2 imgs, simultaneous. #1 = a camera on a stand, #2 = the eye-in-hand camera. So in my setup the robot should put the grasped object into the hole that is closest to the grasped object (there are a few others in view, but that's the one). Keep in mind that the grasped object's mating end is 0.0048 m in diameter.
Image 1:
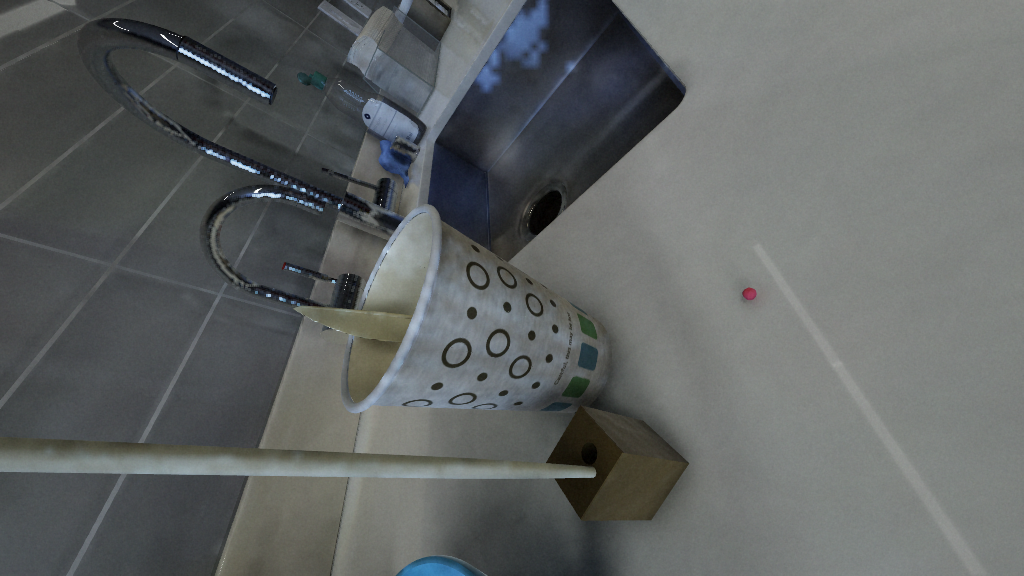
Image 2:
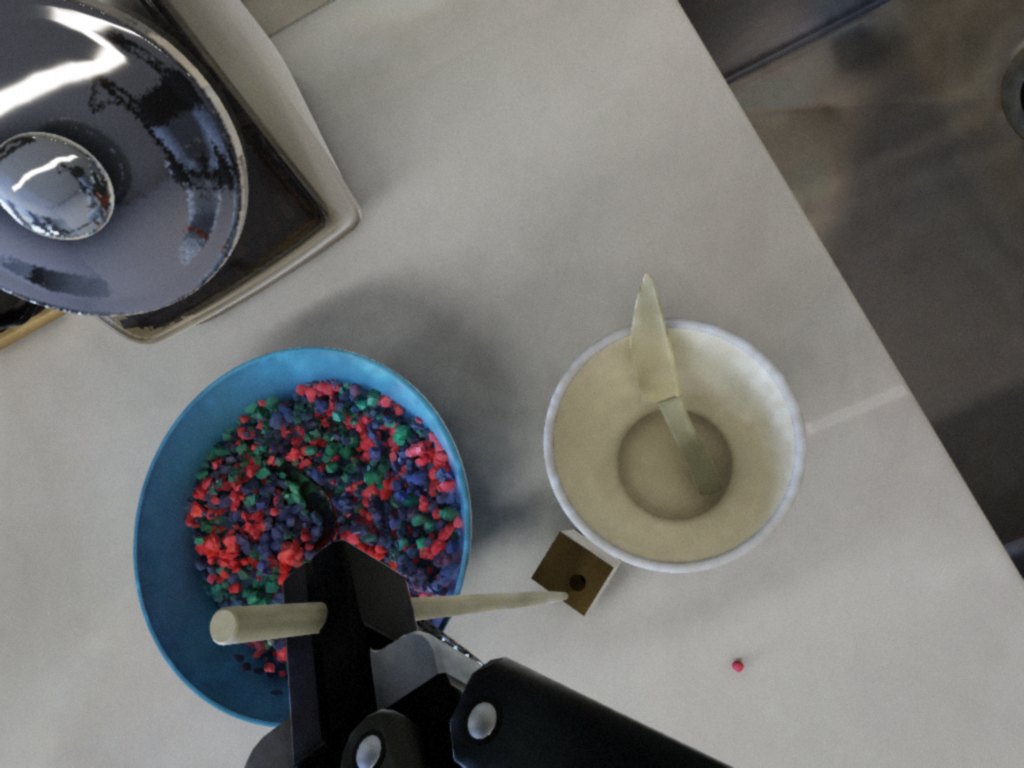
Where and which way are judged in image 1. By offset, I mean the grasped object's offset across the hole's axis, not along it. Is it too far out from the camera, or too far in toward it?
Too far in toward the camera, 4.9 mm.

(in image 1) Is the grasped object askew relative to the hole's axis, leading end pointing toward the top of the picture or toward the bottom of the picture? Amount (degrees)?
up, 3°

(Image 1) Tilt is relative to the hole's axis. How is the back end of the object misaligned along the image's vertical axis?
Tilted down

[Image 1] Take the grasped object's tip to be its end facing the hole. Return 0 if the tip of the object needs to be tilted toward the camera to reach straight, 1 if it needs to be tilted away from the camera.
1

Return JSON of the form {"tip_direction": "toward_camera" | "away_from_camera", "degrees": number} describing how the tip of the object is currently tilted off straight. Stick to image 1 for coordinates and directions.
{"tip_direction": "toward_camera", "degrees": 5}

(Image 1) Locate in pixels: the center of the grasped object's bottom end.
(593, 472)

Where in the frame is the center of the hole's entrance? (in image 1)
(589, 453)

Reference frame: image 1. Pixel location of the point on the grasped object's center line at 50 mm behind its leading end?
(459, 468)

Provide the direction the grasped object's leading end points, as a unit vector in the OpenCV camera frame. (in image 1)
[0.84, 0.27, 0.47]

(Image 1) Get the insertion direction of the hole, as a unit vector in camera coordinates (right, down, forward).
[0.78, 0.34, 0.53]

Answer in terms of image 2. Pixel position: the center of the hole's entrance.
(577, 582)

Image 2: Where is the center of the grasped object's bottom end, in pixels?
(564, 595)

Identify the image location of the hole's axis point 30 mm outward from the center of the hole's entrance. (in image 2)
(566, 589)

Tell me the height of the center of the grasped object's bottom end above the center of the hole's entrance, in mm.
3.3 mm

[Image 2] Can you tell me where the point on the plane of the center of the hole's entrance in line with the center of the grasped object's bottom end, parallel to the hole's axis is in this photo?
(566, 595)

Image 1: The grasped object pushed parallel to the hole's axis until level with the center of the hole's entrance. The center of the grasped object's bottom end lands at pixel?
(599, 472)
